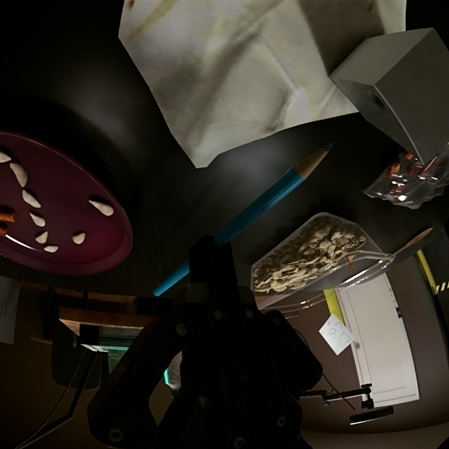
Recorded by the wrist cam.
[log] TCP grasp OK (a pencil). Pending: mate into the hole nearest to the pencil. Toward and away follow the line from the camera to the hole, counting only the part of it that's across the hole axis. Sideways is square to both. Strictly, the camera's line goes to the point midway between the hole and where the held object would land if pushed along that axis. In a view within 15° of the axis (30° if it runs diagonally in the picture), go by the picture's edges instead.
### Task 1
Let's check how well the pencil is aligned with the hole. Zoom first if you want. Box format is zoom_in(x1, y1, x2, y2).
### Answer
zoom_in(270, 60, 430, 220)
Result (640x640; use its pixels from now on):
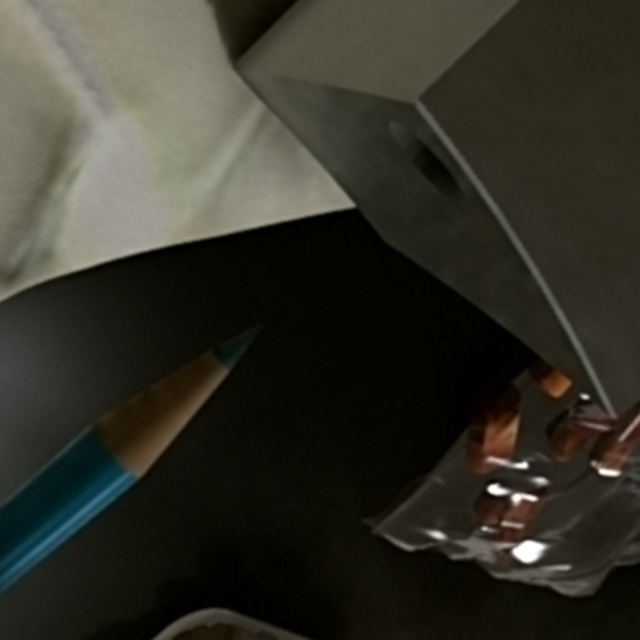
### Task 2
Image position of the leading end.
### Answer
(265, 321)
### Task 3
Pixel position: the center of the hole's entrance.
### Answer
(427, 163)
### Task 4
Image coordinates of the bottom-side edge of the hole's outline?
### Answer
(464, 205)
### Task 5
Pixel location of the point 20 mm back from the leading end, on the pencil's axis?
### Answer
(117, 449)
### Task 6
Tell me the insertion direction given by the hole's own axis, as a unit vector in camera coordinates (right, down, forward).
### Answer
[0.56, -0.54, -0.63]
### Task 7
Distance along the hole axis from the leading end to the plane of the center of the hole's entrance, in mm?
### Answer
22.7 mm
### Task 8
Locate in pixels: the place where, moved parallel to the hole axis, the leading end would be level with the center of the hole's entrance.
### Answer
(427, 169)
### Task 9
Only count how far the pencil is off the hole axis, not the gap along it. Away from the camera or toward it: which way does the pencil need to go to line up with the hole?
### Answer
toward
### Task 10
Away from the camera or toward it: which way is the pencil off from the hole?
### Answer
away
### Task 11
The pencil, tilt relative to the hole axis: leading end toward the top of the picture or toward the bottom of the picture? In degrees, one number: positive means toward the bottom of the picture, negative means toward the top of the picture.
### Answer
2
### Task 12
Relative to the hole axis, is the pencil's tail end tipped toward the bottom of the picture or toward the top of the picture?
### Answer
up
